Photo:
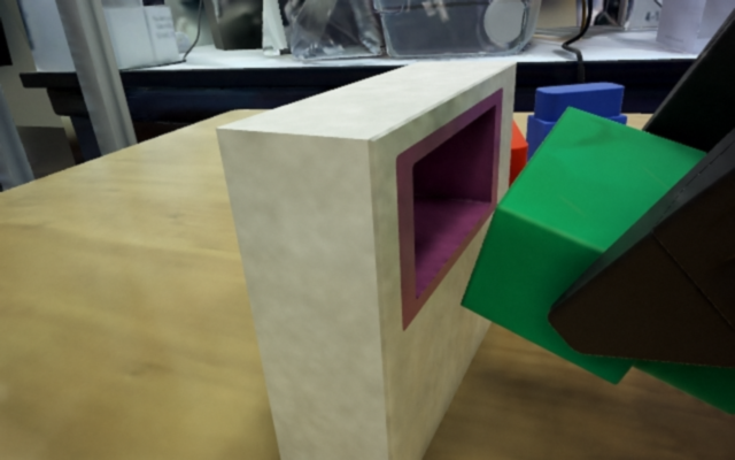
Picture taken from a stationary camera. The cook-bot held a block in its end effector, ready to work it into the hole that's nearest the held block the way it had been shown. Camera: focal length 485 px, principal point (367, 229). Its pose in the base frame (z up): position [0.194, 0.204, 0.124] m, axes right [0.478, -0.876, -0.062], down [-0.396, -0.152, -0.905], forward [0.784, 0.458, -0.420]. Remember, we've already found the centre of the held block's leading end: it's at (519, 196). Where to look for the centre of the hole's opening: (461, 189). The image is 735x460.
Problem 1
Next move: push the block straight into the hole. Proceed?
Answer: No. Swing the block's tail end 16° up in the image and 5° toward the camera, pivoting on its leading end. Turn it 8° clockwise, as seen from its tail end. Then push it straight in.
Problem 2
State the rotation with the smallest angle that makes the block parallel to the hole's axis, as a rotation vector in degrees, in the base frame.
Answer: [-17, 0, 1]
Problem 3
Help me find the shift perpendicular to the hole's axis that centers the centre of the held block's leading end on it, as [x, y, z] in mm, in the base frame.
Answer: [0.1, 0.0, 0.1]
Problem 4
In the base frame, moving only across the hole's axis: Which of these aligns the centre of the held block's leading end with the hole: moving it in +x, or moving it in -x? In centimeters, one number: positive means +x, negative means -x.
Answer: 0.01
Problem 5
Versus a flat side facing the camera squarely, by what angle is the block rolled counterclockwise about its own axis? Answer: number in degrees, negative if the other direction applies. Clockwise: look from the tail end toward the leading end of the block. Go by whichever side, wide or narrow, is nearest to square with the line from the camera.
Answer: 32
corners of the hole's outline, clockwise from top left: (412, 165), (496, 104), (491, 204), (415, 301)
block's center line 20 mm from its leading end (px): (593, 227)
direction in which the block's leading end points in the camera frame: [-0.84, -0.42, 0.34]
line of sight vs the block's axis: 85°
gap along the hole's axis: 1.62 cm
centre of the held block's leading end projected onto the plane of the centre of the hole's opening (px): (461, 189)
